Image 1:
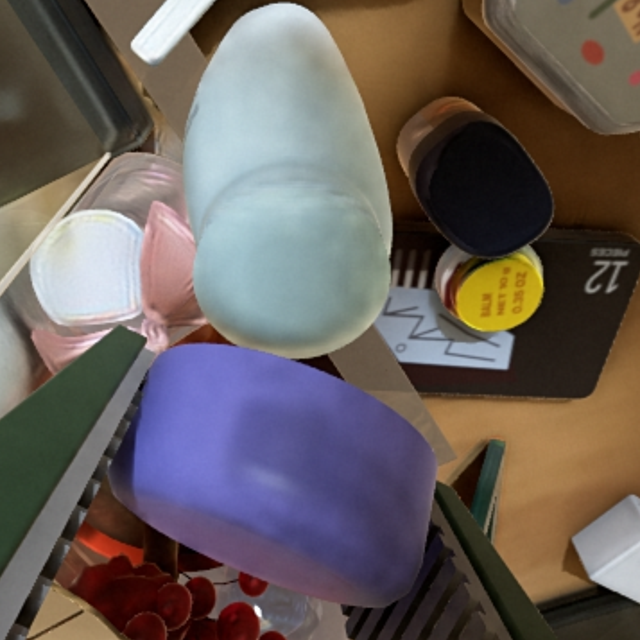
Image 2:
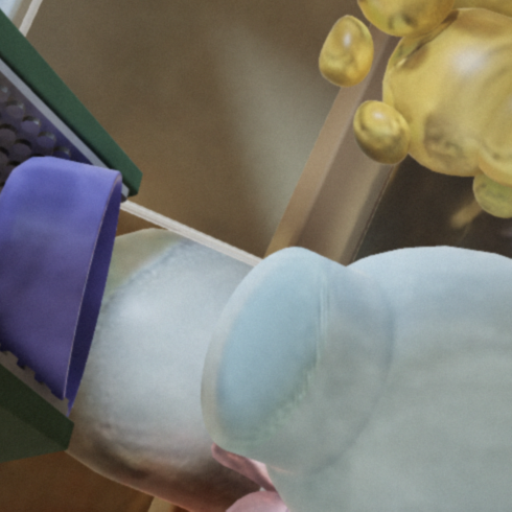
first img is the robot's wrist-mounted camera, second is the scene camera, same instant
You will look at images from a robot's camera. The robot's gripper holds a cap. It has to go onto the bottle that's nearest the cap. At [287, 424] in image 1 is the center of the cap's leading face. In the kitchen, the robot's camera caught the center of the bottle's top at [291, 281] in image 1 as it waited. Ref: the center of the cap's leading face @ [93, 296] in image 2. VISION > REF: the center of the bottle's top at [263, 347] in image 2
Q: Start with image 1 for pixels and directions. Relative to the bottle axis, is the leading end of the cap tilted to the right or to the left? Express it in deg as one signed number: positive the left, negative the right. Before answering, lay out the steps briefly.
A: Leading end at [287, 424]
10 mm back along its center line: [263, 495]
If it were straight, that would be at [288, 484]
The difference has a component of 25.9 px to the left
At about 7.71 px/mm, that's 25.9 / 7.71 = 3.4 mm
Its tail end leans asin(3.4 / 10) = 20° that way, so its leading end points to the right
Final answer: -20
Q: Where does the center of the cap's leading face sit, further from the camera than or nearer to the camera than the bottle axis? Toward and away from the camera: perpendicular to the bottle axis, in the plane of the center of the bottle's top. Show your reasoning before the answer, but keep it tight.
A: Image 1: leading end at [287, 424], bottle at [291, 281]
Image 2: leading end at [93, 296], bottle at [263, 347]
Let g be the gap along the axis, d the offset away from image 1's camera, and s the offset to the right in image 1
s ≈ -1.0 mm
In image 1 it looks 20.3 mm out along the axis: 0.54 g + 0.84 d + 0.01 s = 20.3
In image 2 it looks 29.2 mm out along the axis: 0.86 g + 0.25 d - 0.45 s = 29.2
Solving: g = 32.5 mm, d = 3.3 mm
Final answer: Further
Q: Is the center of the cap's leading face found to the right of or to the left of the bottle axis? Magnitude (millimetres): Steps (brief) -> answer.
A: Leading end at [287, 424], bottle at [291, 281]
Gap along the axis ≈ 32.6 mm
Pushed straight on, it lands at [286, 296]
Its miss has a component of 5.2 px to the left
Scale that way ≈ 5.2 px/mm
Offset = 5.2 / 5.2 = 1.0 mm
Final answer: 1.0 mm left
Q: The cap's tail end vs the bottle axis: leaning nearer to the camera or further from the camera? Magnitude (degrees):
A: 24° further
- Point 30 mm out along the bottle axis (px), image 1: [294, 393]
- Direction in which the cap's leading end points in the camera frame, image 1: [0.33, -0.73, 0.60]
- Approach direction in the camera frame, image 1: [-0.01, -0.45, 0.89]
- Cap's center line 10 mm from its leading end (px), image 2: [33, 283]
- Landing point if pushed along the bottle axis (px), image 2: [251, 357]
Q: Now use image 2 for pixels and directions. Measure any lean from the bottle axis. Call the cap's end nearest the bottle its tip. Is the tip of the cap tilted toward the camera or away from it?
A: toward
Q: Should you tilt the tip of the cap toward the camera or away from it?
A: away
